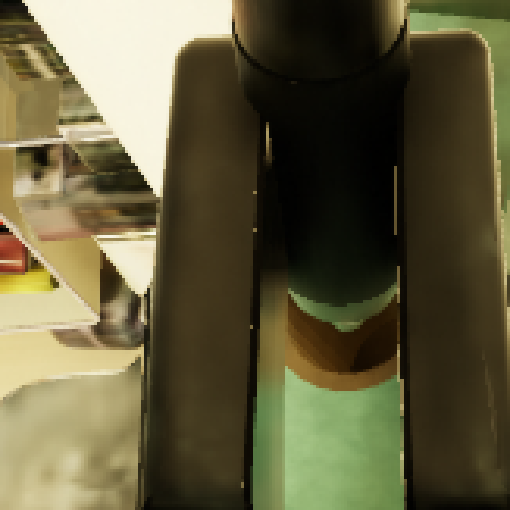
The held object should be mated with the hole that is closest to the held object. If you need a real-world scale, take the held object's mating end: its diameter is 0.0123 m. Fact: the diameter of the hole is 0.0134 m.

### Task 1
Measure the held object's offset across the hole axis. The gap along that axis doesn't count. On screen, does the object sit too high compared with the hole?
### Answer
No
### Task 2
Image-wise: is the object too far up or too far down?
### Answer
Too far down
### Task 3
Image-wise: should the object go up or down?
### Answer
Up
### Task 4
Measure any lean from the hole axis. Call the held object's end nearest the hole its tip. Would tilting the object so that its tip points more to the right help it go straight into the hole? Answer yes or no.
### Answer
yes
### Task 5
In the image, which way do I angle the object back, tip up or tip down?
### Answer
Tip up
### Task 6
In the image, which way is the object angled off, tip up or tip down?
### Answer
Tip down
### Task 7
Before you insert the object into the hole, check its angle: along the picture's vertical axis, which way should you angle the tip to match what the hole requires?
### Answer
Up
